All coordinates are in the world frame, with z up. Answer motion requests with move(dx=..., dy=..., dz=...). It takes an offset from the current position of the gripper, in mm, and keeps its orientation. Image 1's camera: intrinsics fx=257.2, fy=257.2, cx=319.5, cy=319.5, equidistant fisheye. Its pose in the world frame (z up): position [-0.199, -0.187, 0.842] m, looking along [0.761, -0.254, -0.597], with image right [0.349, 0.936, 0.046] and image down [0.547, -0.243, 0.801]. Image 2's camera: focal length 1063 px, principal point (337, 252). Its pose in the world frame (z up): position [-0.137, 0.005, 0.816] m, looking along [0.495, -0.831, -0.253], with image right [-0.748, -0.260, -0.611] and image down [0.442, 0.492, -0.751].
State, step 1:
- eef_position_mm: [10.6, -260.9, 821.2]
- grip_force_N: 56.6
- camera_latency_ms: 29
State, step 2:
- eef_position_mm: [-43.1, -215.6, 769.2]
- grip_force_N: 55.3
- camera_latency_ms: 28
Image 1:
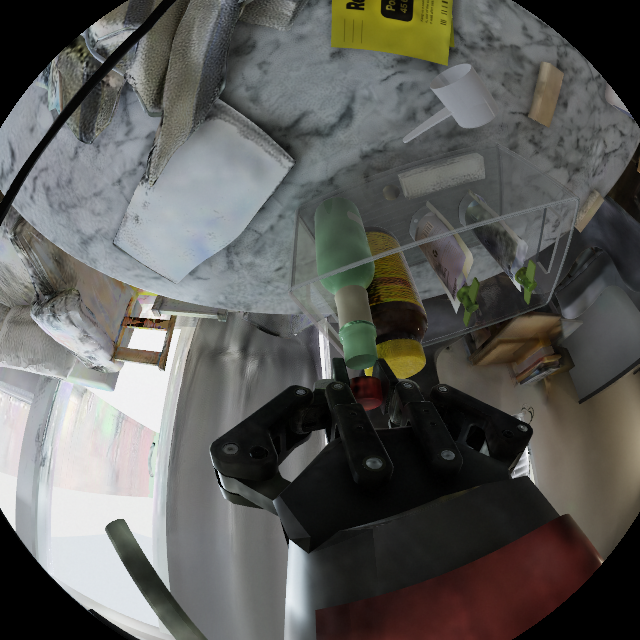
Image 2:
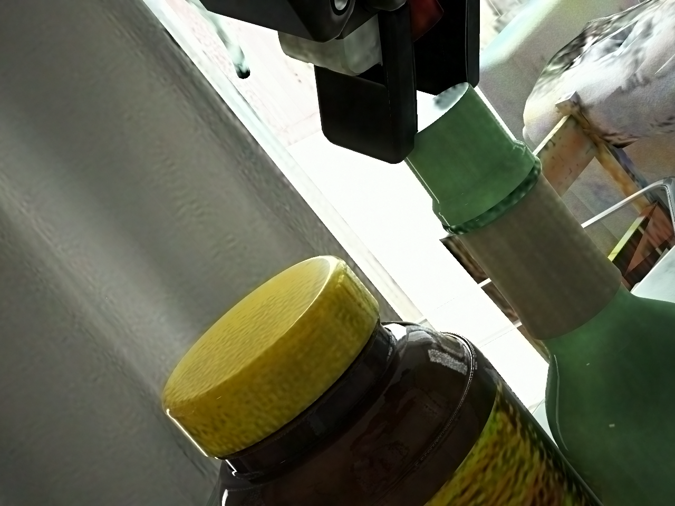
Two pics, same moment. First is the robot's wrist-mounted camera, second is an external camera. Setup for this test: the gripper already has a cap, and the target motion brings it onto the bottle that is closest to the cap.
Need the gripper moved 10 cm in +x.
move(dx=100.0, dy=0.0, dz=0.0)
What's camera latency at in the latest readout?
28 ms
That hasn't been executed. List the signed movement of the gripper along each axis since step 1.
[-53.7, 45.3, -52.0]
